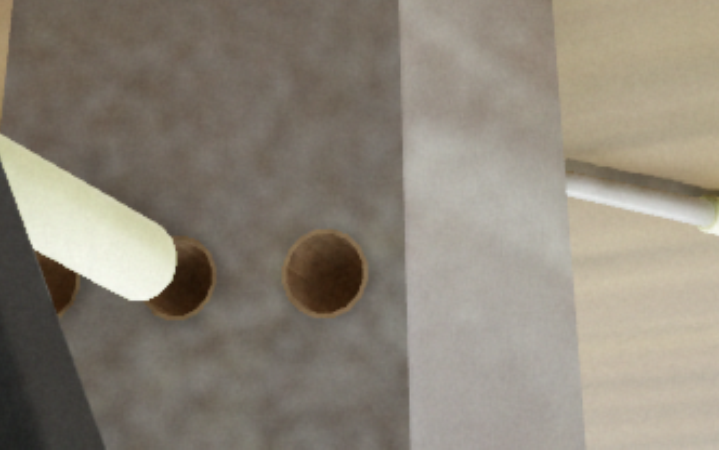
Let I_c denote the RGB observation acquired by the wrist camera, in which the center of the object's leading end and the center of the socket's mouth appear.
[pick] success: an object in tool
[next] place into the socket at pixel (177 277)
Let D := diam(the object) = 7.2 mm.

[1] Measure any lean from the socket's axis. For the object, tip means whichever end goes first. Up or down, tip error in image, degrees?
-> Up 2°
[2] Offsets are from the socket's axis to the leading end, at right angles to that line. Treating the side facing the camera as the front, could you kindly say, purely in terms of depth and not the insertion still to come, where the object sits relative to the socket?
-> In front of it
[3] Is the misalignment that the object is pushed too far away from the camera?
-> No
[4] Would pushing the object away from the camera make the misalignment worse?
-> No
